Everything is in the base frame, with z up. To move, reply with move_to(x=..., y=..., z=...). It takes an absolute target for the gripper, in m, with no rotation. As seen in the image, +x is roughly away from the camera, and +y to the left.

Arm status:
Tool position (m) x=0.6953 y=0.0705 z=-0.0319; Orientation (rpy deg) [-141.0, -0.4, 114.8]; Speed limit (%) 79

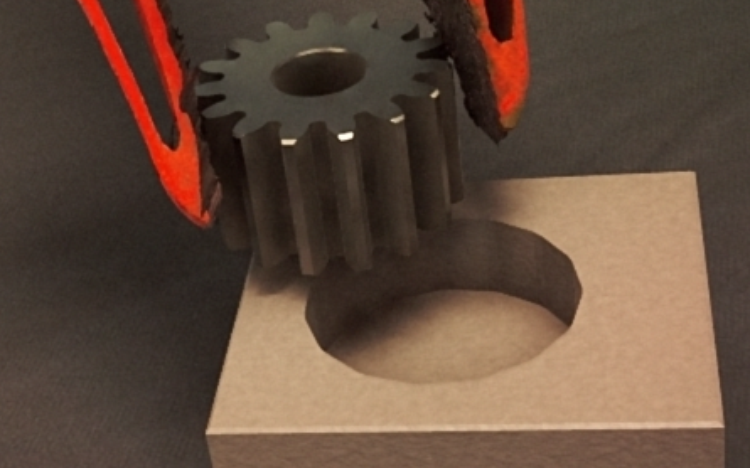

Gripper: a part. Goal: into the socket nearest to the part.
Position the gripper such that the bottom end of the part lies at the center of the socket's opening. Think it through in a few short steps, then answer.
Now at x=0.6953 y=0.0705 z=-0.0319
Move by x=-0.0186 y=-0.0180 z=-0.0063
x: 0.6953 - 0.0186 = 0.6767
y: 0.0705 - 0.0180 = 0.0525
z: -0.0319 - 0.0063 = -0.0382
So: move_to(x=0.6767, y=0.0525, z=-0.0382)
